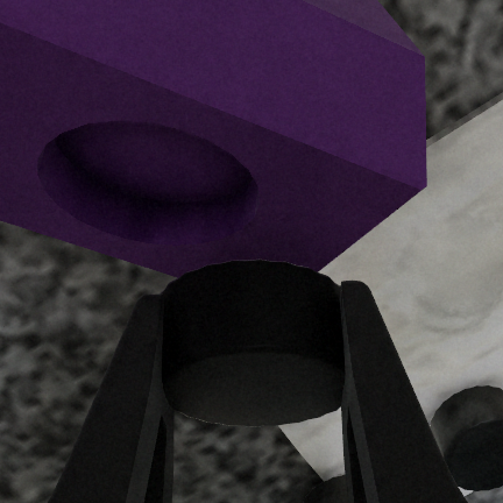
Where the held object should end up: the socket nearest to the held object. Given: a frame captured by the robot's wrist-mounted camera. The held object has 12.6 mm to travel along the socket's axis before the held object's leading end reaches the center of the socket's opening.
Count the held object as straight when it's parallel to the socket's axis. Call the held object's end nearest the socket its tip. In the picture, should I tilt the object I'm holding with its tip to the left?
No
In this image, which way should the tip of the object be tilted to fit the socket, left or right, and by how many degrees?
Right, 6.7 degrees
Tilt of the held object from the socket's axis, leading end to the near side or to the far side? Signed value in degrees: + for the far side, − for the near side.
1.4
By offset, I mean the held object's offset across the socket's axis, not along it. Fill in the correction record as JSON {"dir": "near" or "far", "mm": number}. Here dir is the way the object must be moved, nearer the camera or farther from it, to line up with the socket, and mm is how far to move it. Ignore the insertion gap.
{"dir": "near", "mm": 6.0}
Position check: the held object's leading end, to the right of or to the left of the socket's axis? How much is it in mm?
Right, 16.9 mm
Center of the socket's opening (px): (149,188)
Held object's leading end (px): (253,304)
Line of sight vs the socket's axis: 57.0°
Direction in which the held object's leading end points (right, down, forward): [-0.04, -0.80, 0.60]
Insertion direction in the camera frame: [0.07, -0.80, 0.60]
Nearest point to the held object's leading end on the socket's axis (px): (133,266)
